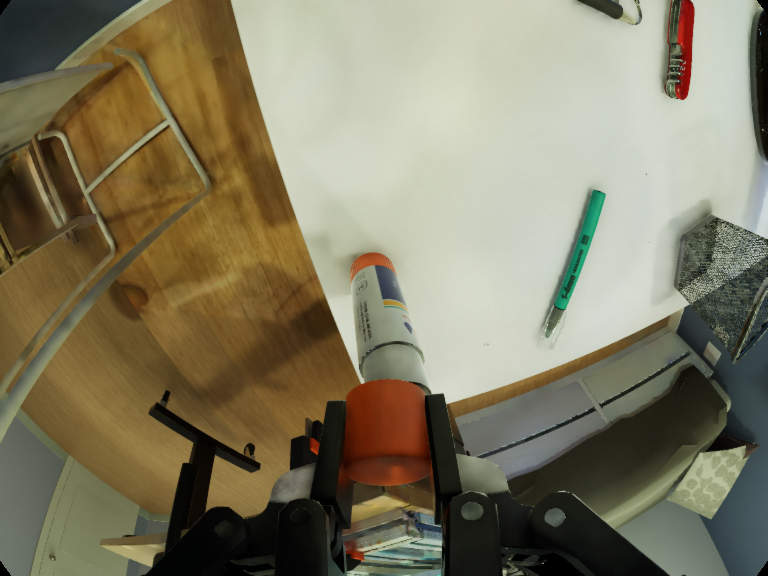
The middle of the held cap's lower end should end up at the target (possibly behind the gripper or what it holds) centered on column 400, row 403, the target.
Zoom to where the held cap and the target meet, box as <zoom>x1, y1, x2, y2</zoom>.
<zoom>270, 350, 450, 530</zoom>
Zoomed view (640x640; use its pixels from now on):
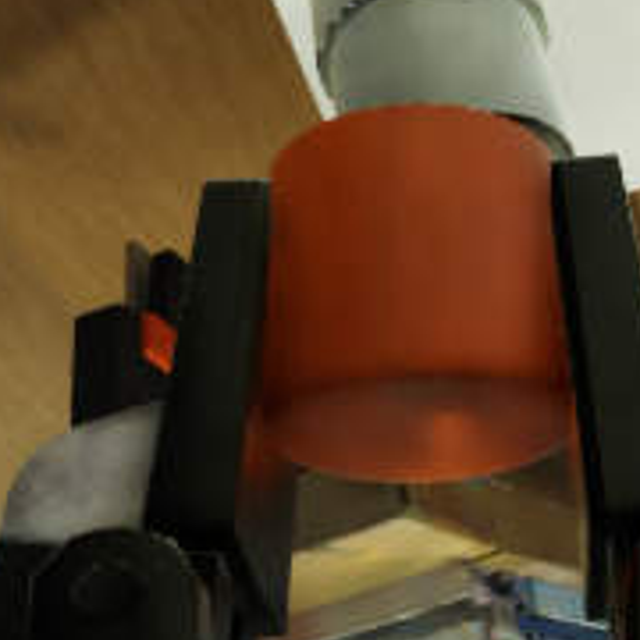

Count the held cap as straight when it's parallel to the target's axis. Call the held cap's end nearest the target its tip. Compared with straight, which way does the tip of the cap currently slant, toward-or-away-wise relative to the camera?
Toward the camera

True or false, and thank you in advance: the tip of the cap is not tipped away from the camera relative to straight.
True

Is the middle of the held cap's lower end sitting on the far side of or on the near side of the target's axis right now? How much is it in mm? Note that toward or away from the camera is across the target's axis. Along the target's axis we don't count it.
near side, 8.6 mm

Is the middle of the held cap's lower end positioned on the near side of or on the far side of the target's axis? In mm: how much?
near side, 8.6 mm

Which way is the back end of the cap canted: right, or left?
It's canted left.

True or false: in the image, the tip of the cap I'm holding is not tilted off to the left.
True

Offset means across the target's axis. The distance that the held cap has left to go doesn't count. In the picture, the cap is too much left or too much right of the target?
Too much left

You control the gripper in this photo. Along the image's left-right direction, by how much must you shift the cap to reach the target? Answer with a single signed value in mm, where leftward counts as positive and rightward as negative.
-4.8 mm
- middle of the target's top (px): [463, 188]
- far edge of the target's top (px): [474, 251]
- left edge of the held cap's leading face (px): [270, 199]
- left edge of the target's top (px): [347, 210]
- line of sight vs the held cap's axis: 57°
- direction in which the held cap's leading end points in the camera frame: [-0.03, -0.59, 0.80]
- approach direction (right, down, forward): [-0.13, -0.53, 0.84]
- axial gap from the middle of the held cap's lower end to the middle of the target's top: 5.3 mm
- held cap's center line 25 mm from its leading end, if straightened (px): [457, 422]
